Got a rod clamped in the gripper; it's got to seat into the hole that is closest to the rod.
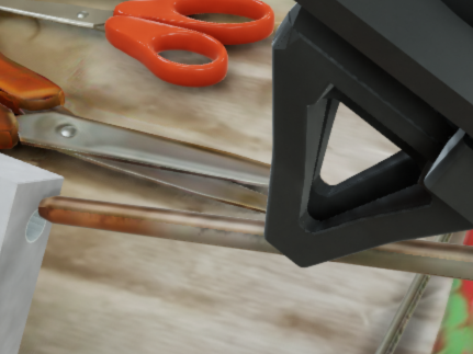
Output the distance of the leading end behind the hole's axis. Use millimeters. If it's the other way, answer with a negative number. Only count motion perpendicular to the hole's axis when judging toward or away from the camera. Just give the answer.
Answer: -5.2
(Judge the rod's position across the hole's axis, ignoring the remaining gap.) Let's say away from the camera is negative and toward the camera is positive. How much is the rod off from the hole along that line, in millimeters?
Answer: +5.2 mm
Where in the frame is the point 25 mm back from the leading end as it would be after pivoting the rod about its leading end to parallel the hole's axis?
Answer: (113, 235)
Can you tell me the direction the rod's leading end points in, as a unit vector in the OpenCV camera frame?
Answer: [-0.89, -0.10, 0.45]
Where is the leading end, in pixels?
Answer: (44, 208)
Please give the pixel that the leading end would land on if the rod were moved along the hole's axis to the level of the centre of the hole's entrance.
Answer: (35, 205)
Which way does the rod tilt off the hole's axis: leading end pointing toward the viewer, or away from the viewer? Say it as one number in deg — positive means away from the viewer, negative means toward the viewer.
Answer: 10
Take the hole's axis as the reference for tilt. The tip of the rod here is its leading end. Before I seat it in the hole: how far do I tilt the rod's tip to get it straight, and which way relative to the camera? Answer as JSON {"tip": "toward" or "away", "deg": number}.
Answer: {"tip": "toward", "deg": 10}
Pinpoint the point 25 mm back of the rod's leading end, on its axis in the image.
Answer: (112, 217)
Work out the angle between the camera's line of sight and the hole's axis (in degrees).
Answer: 63 degrees
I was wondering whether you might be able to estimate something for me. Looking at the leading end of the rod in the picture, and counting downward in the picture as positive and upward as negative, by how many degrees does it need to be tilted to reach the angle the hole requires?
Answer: -11°
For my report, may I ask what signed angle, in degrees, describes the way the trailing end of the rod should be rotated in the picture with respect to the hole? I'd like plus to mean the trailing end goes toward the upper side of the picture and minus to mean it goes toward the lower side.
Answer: -11°
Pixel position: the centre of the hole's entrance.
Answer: (36, 225)
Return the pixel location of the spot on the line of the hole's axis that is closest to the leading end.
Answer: (44, 228)
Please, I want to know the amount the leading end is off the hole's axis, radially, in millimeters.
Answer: 7.8 mm
